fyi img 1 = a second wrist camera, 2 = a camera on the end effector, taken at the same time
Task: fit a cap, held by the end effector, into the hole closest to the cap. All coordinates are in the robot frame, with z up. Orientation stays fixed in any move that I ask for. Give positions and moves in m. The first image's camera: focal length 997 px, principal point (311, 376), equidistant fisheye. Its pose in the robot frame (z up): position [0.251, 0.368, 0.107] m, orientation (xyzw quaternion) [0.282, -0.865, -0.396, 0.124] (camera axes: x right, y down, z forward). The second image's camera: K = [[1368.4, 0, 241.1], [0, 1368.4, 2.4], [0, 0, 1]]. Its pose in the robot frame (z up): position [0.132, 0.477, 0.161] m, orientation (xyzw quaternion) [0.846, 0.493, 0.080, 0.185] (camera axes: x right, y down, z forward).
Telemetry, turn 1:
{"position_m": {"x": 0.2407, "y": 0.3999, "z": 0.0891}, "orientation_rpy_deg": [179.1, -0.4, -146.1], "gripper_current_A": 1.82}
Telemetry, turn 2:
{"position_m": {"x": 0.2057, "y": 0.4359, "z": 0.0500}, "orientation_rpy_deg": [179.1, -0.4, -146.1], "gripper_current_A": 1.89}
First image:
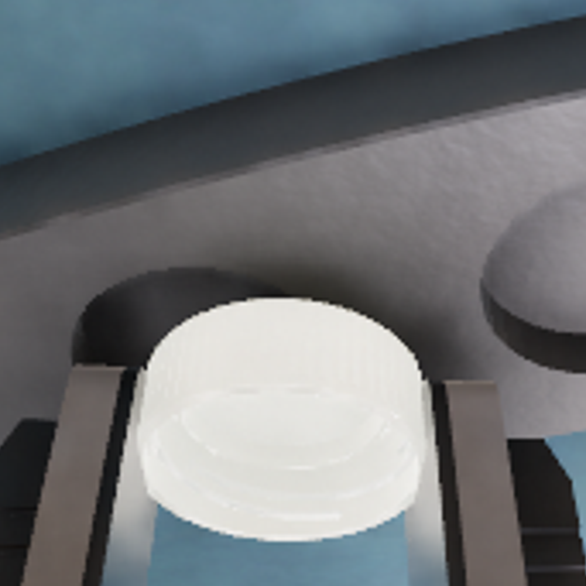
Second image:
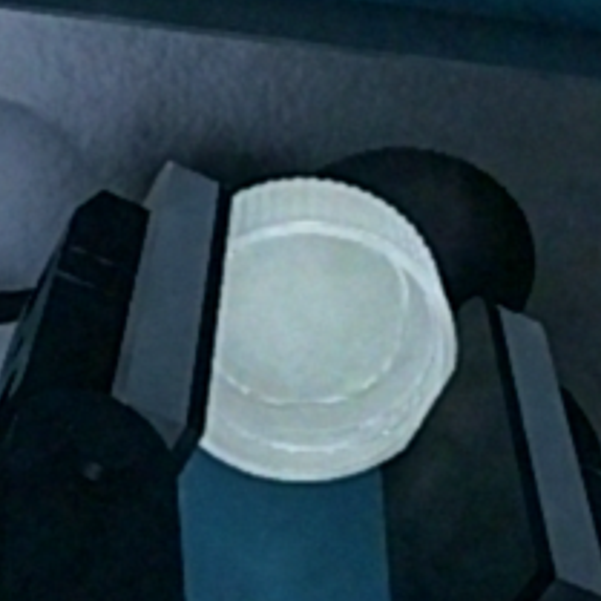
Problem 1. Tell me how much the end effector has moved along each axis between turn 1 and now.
{"x": -0.0350, "y": 0.0360, "z": -0.0391}
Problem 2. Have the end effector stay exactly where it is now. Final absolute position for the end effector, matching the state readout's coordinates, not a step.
{"x": 0.2057, "y": 0.4359, "z": 0.0500}
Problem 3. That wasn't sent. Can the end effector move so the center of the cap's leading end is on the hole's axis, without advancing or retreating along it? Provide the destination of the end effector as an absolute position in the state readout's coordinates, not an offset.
{"x": 0.2111, "y": 0.4450, "z": 0.0500}
